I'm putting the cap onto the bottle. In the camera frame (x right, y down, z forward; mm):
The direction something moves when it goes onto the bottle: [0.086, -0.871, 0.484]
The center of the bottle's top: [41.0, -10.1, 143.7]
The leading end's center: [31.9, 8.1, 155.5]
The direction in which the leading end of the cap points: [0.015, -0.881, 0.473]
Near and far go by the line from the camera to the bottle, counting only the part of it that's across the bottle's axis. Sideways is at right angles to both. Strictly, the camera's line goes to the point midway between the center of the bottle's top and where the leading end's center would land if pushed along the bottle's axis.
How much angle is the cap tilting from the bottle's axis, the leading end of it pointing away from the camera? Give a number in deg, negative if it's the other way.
-2

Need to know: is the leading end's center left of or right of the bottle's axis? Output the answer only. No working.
left

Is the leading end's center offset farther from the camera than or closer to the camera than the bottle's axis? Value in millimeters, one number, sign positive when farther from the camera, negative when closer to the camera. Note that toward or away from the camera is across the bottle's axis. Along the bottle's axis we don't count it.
16.8

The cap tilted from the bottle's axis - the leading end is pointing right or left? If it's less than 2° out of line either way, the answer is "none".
left
